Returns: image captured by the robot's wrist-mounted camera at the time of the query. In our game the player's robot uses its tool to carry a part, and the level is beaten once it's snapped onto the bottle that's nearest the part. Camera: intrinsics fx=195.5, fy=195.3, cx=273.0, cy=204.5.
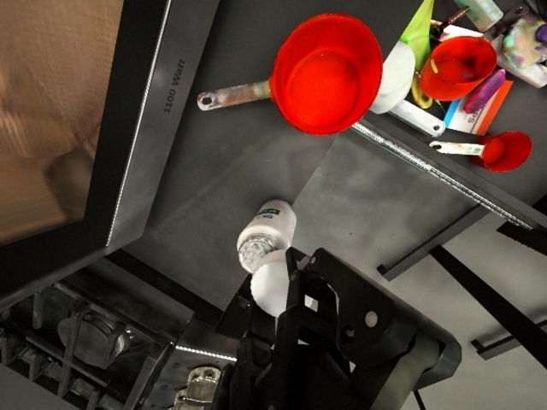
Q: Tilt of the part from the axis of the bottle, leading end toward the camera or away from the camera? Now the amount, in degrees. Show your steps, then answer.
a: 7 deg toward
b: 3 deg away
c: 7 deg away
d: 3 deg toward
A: If it were straight, the part would be seen about 39° from end-on
It's seen about 32° from end-on
Its back end leans 39 - 32 = 7° toward the camera, so its leading end points away from the camera
=> c
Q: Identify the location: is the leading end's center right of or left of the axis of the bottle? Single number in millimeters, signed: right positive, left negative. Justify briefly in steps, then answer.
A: Leading end at (284, 277), bottle at (258, 258)
Gap along the axis ≈ 6.4 mm
Pushed straight on, it lands at (285, 272)
Its miss has a component of 29.9 px right
Scale that way ≈ 1.11 px/mm
Offset = 29.9 / 1.11 = 26.9 mm
=> 26.9
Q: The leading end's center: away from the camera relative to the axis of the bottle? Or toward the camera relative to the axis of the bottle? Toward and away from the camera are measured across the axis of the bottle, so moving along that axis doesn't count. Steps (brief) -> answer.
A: Leading end at (284, 277), bottle at (258, 258)
Gap along the axis ≈ 6.4 mm
Pushed straight on, it lands at (285, 272)
Its miss has a component of 4.4 px away from the camera
Scale that way ≈ 0.93 px/mm
Offset = 4.4 / 0.93 = 4.7 mm
=> away
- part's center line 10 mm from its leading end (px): (282, 283)
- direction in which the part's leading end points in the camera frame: [0.19, -0.18, 0.97]
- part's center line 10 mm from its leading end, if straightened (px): (282, 285)
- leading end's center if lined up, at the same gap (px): (257, 262)
